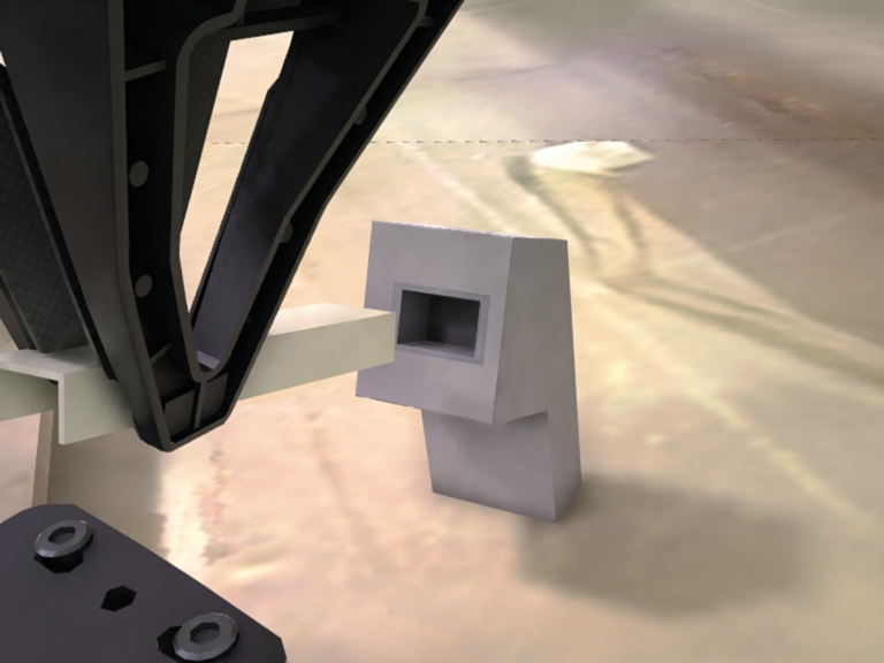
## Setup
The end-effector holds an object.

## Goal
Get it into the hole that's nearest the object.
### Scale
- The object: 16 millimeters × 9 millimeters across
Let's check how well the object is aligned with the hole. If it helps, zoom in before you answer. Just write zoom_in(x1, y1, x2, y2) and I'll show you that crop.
zoom_in(180, 140, 590, 550)
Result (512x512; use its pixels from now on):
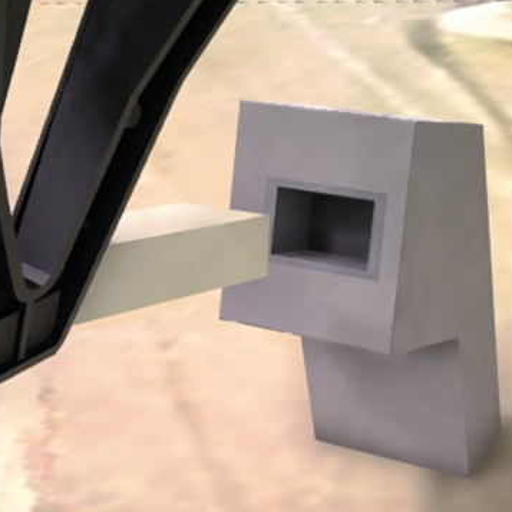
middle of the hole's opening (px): (321, 227)
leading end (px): (223, 238)
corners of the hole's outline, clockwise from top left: (277, 186), (374, 200), (367, 271), (270, 254)
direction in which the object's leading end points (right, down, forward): [0.51, -0.12, 0.85]
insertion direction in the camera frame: [0.49, -0.05, 0.87]
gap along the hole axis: 30 mm
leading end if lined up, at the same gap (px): (224, 236)
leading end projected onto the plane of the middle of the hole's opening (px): (320, 230)
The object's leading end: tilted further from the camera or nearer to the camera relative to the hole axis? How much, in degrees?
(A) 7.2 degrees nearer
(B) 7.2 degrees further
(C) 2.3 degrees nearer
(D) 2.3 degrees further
C
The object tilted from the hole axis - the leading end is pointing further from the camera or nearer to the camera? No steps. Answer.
nearer
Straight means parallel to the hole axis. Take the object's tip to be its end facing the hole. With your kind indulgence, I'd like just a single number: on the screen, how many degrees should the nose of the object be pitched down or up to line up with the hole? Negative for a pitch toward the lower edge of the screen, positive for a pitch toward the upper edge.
-3.7°
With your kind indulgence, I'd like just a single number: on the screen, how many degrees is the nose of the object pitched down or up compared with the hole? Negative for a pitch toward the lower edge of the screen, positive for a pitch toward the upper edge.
+3.7°
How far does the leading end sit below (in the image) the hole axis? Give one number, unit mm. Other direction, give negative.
0
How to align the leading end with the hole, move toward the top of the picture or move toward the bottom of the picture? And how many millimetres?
0 mm
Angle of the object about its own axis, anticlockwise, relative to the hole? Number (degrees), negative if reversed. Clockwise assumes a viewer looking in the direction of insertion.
1.3
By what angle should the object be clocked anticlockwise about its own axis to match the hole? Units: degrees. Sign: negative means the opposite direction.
-1.3
